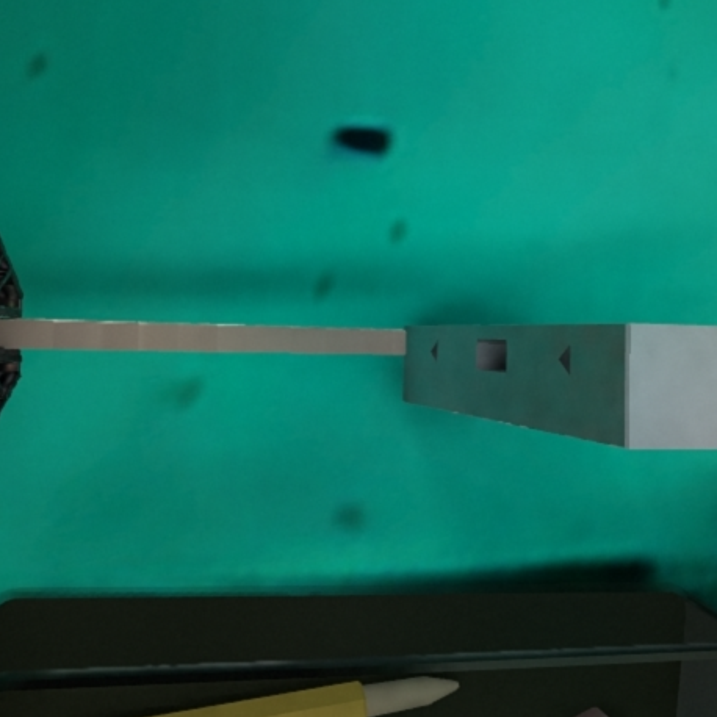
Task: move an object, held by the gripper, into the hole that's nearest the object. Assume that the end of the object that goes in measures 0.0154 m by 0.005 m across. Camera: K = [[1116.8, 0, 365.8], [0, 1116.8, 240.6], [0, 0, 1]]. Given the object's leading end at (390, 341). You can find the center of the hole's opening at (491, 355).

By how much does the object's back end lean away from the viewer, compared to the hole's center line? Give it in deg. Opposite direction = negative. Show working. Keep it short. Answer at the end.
If it were straight, the object would be seen about 73° from end-on
It's seen about 60° from end-on
Its back end leans 73 - 60 = 13° toward the viewer, so its leading end points away from the viewer
So: -13
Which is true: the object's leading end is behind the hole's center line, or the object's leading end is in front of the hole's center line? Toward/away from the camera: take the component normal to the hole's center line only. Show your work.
Leading end at (390, 341), hole at (491, 355)
Gap along the axis ≈ 23.1 mm
Pushed straight in, it lands at (495, 344)
Its miss has a component of 4.6 px toward the viewer
Scale that way ≈ 1.78 px/mm
Offset = 4.6 / 1.78 = 2.6 mm
So: in front
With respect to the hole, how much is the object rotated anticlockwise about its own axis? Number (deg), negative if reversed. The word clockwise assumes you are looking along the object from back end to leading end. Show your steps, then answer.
Across its leading end, its midline runs from (389, 353) to (390, 329)
Matched to the hole, that would run from (389, 353) to (390, 329)
So it's rolled about 0°
So: 0
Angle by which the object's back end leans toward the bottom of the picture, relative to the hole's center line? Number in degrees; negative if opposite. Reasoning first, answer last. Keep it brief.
Leading end at (390, 341)
50 mm back along its center line: (152, 336)
If it were straight, that would be at (140, 335)
The difference has a component of 1.2 px toward the bottom of the picture
At about 5.35 px/mm, that's 1.2 / 5.35 = 0.2 mm
Its back end leans asin(0.2 / 50) = 0° that way
So: 0
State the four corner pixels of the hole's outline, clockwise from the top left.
(476, 339), (506, 339), (506, 372), (476, 369)
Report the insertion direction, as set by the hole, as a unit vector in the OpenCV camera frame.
[0.96, 0.05, 0.26]
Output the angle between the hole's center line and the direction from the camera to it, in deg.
68 deg
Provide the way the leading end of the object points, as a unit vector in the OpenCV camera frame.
[0.88, 0.06, 0.47]
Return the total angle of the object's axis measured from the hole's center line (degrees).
13 deg
